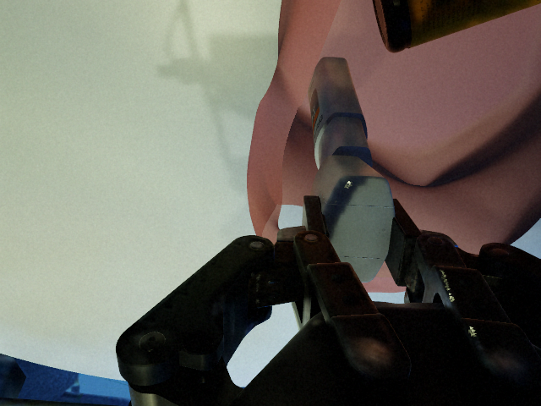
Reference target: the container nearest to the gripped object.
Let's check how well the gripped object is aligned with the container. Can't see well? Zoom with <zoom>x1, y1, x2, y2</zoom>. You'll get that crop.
<zoom>210, 90, 440, 320</zoom>
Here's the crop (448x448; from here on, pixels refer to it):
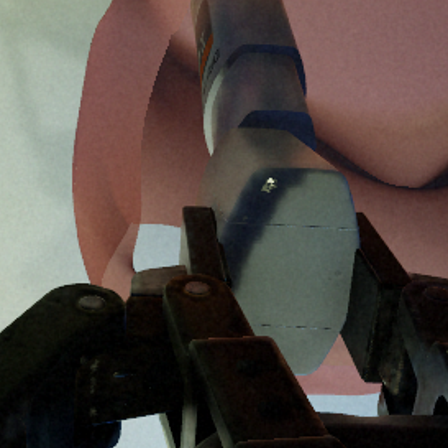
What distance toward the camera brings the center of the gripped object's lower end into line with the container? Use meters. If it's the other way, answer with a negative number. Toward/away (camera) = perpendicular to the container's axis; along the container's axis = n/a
0.0020
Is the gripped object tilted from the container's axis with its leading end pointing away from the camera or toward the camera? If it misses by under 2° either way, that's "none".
away
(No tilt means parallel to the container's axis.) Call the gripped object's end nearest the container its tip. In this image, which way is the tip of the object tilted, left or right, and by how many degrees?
Left, 7.3 degrees
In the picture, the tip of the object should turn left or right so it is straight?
right
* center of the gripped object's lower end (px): (250, 213)
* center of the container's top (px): (265, 171)
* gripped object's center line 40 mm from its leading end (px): (282, 270)
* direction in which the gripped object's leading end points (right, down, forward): [0.00, -0.31, 0.95]
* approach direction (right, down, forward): [0.01, -0.70, 0.71]
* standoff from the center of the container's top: 0.0132 m
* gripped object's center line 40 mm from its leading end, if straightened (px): (270, 338)
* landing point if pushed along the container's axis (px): (244, 180)
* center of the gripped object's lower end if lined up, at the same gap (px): (271, 204)
